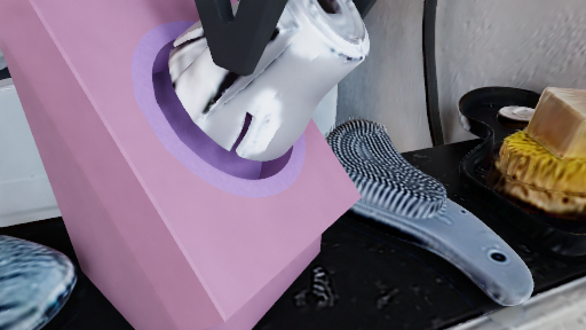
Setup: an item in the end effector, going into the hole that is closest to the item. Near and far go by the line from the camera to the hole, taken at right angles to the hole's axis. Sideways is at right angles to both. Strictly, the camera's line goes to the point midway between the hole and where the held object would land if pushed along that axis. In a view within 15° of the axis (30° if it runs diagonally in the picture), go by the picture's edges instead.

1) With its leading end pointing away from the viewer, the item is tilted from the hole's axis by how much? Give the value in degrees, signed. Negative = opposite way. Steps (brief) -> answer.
If it were straight, the item would be seen about 51° from end-on
It's seen about 52° from end-on
Its rear end leans 52 - 51 = 1° away from the viewer, so its leading end points toward the viewer
So: -1

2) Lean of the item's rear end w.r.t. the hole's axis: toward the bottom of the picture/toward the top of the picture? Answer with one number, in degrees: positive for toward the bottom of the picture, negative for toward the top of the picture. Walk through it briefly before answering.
Leading end at [239, 93]
50 mm back along its center line: [320, 16]
If it were straight, that would be at [318, 14]
The difference has a component of 3.4 px toward the bottom of the picture
At about 2.95 px/mm, that's 3.4 / 2.95 = 1.2 mm
Its rear end leans asin(1.2 / 50) = 1° that way, so its leading end points toward the top of the picture
So: 1

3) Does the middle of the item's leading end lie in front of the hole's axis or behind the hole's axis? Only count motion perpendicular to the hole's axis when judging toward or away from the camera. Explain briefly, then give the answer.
Leading end at [239, 93], hole at [232, 104]
Gap along the axis ≈ 1.5 mm
Pushed straight in, it lands at [237, 95]
Its miss has a component of 9.7 px away from the viewer
Scale that way ≈ 1.51 px/mm
Offset = 9.7 / 1.51 = 6.4 mm
So: behind

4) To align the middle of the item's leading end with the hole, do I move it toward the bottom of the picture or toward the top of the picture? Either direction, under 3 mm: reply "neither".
neither
